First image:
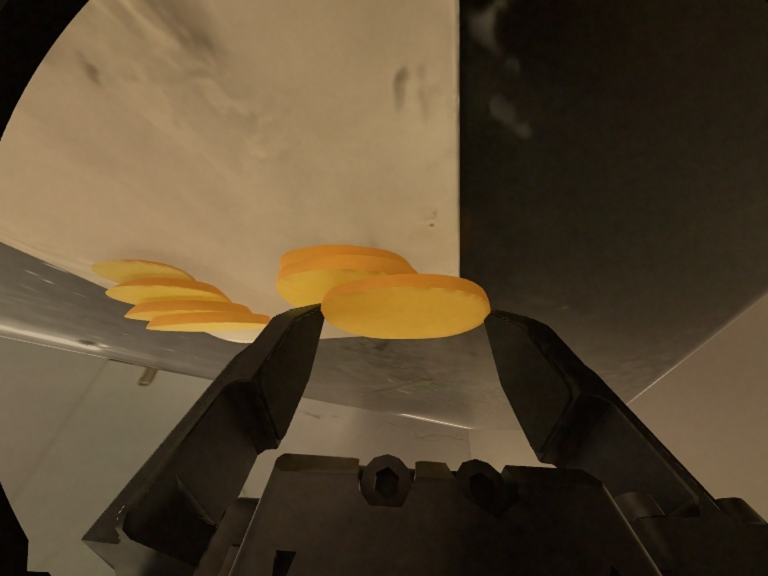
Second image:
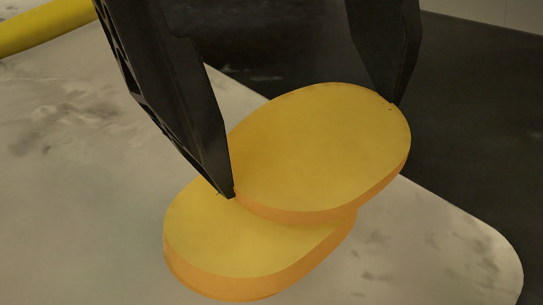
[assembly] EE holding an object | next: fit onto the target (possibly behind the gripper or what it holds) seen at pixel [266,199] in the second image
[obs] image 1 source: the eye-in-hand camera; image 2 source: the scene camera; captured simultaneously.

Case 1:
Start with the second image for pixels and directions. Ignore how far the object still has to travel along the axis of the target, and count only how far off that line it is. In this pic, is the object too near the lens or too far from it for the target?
Too far

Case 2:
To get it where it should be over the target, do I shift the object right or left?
left
